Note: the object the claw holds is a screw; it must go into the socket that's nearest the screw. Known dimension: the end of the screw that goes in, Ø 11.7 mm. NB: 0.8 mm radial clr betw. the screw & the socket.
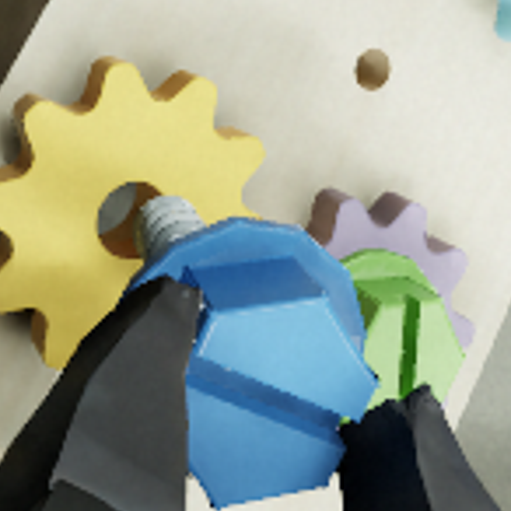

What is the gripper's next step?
Swing the screw's back end 9.2 degrees right and 2.5 degrees up in the image, pivoting on its leading end. Shift the screw 4.7 mm left and 1.2 mm up in the image. Then guide it straight in.
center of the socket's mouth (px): (133, 220)
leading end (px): (162, 225)
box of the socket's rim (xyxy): [96, 181, 169, 258]
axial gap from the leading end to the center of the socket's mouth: 1.6 mm
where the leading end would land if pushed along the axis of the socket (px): (158, 223)
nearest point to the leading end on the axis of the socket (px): (136, 222)
